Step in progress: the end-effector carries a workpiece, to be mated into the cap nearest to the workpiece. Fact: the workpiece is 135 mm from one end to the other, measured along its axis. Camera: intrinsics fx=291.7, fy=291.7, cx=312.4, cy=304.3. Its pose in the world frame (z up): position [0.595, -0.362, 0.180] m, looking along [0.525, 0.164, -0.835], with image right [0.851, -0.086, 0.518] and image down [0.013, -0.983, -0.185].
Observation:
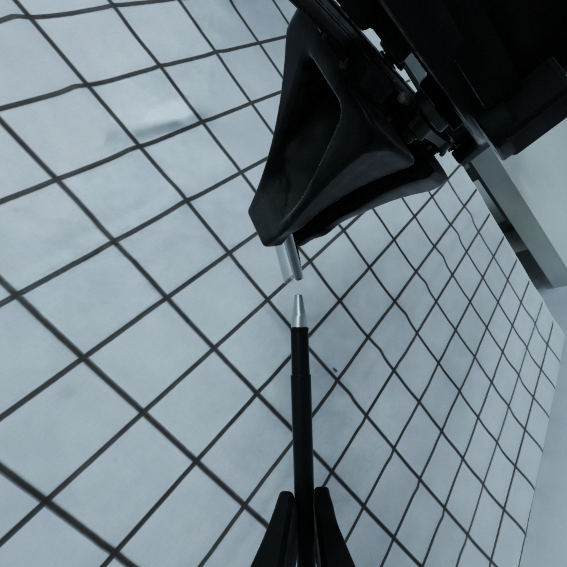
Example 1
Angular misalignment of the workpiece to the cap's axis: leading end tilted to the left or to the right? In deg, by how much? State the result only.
13° right
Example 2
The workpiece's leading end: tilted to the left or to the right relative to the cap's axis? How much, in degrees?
13° right
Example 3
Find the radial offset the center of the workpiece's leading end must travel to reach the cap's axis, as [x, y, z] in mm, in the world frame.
[0.9, 0.2, -2.2]
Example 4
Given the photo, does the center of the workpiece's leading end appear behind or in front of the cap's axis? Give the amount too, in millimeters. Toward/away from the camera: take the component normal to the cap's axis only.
Hard to tell from this view: somewhere between 13.0 mm in front and 1.0 mm in front. I'd look again from closer, or from another side.
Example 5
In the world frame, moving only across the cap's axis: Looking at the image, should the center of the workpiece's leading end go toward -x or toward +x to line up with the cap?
+x
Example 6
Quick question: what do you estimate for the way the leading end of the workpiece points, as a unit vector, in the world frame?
[0.00, 1.00, 0.09]
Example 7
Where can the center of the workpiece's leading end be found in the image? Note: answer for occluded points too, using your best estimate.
[298, 294]
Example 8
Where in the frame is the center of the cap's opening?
[294, 280]
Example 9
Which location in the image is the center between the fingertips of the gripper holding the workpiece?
[304, 507]
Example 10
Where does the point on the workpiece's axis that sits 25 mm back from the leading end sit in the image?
[300, 348]
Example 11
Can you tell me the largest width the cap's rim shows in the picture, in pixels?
19
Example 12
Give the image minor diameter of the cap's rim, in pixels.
3
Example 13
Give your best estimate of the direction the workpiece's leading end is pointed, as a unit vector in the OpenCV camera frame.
[-0.03, -1.00, 0.09]
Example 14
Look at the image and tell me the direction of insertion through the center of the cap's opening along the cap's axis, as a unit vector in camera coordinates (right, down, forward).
[-0.25, -0.97, 0.06]
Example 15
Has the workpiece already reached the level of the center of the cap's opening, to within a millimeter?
No
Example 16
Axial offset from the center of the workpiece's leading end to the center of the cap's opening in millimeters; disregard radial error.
7.3 mm
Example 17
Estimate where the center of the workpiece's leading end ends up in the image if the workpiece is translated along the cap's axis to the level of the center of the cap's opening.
[294, 279]
